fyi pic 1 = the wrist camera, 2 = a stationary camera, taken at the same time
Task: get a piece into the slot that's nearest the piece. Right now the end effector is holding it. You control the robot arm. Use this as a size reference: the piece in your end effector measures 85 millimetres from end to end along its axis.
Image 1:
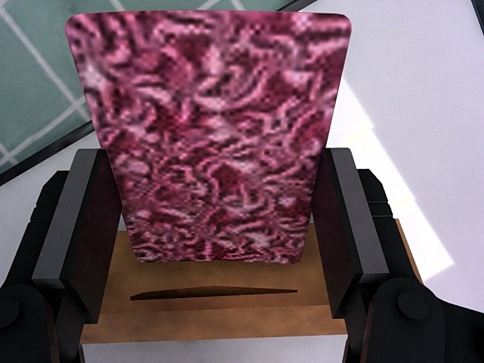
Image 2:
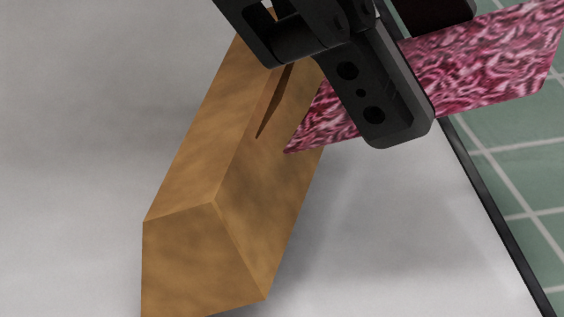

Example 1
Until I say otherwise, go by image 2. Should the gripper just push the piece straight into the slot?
Not yet. Tilt the piece's rear end 4° away from the camera, pivoting on its leading end. Move the piece 7.4 mm up in the image. Then guide it straight in.
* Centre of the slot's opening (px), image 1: (213, 291)
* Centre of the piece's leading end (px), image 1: (219, 261)
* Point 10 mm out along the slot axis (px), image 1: (210, 275)
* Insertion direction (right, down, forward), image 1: [0.05, 0.70, 0.71]
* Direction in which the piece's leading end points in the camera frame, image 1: [-0.02, 0.71, 0.71]
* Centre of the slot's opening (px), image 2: (278, 94)
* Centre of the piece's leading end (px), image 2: (306, 110)
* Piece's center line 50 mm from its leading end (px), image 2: (449, 71)
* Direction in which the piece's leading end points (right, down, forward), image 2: [-0.86, 0.22, 0.46]
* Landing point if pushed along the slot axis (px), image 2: (286, 116)
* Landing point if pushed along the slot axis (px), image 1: (221, 273)

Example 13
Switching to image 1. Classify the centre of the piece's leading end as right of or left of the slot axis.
Right

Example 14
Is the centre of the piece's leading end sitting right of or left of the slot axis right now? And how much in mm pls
Right, 3.8 mm
